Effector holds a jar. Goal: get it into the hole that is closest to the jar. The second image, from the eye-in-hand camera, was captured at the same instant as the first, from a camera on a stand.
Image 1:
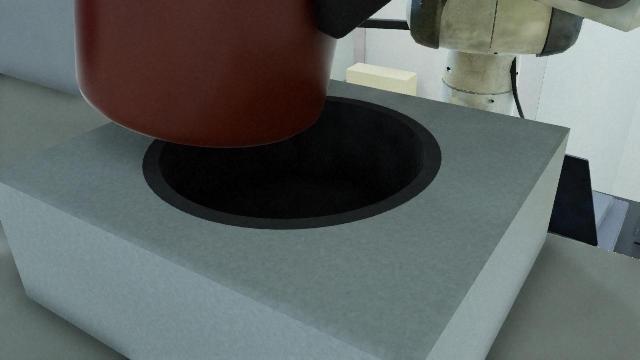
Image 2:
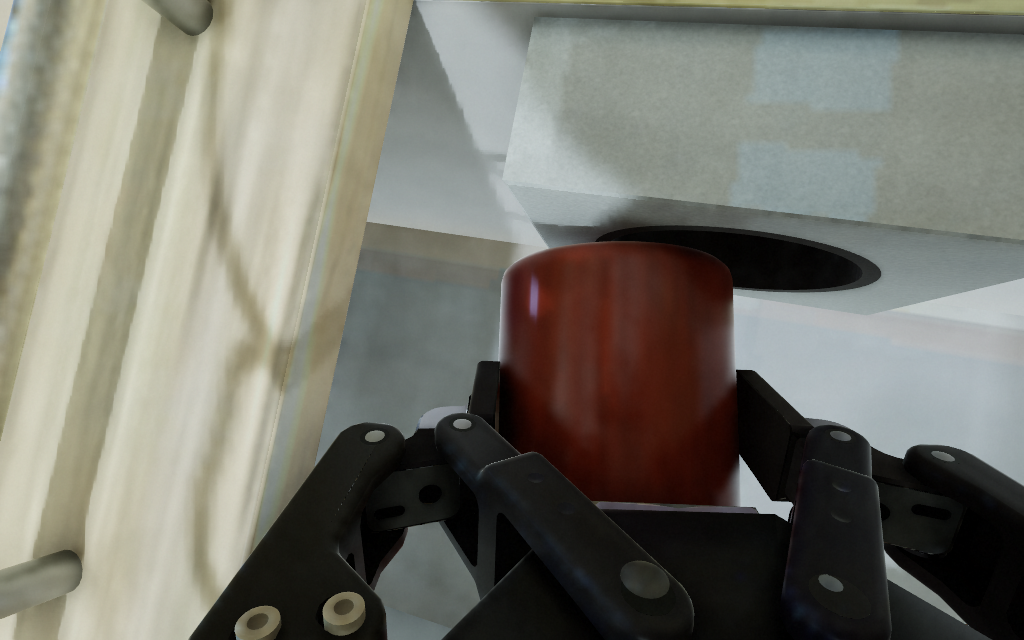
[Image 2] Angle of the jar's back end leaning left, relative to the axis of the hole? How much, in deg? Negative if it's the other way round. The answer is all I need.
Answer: -10
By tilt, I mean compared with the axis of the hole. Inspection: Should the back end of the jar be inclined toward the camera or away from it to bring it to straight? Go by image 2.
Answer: The back end should be inclined 4° away from the camera.
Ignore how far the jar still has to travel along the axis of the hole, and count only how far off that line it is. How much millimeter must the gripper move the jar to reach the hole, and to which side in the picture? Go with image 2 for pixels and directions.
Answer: 33.4 mm to the right
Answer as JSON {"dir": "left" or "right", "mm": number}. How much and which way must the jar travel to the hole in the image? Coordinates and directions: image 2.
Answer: {"dir": "right", "mm": 33.4}
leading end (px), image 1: (205, 95)
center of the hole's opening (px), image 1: (293, 146)
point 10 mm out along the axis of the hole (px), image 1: (291, 113)
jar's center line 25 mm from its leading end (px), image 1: (212, 13)
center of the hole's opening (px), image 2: (723, 264)
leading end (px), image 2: (612, 272)
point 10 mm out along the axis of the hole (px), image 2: (718, 295)
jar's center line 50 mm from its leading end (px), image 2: (611, 428)
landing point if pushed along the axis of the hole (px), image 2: (616, 248)
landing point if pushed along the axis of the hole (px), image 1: (208, 119)
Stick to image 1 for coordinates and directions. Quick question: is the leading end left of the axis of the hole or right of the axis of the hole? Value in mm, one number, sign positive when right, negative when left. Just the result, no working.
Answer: -24.0
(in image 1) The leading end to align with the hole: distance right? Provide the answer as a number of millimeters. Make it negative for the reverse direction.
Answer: 24.0
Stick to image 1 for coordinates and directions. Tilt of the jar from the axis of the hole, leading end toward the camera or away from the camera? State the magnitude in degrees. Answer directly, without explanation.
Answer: away, 3 degrees
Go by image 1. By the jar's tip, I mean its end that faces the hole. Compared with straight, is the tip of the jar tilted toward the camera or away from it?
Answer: The tip is tilted 3° away from the camera.
